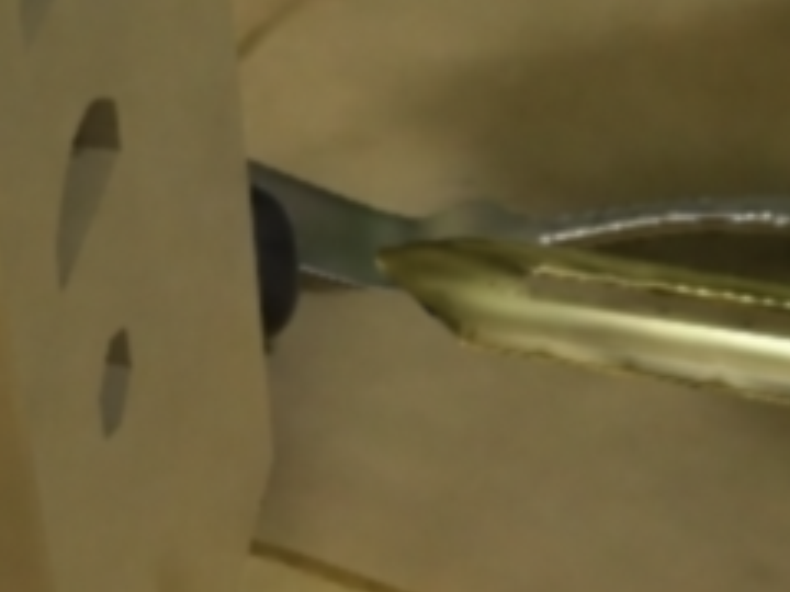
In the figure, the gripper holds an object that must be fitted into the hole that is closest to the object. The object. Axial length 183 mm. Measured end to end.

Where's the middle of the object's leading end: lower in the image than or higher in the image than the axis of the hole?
lower
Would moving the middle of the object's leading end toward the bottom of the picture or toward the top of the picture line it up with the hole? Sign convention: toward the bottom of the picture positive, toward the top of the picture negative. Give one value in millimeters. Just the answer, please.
-3.2
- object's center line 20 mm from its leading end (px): (698, 321)
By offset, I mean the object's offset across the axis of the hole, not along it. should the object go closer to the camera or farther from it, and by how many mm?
closer to the camera, 1.5 mm
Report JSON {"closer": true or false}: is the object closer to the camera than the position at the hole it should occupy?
{"closer": false}
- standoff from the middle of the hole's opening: 19.8 mm
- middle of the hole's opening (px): (86, 172)
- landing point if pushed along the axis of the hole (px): (87, 219)
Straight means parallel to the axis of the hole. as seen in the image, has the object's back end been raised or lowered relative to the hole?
it's been lowered.
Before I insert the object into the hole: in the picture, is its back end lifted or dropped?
Dropped
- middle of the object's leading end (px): (375, 257)
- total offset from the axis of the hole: 3.5 mm
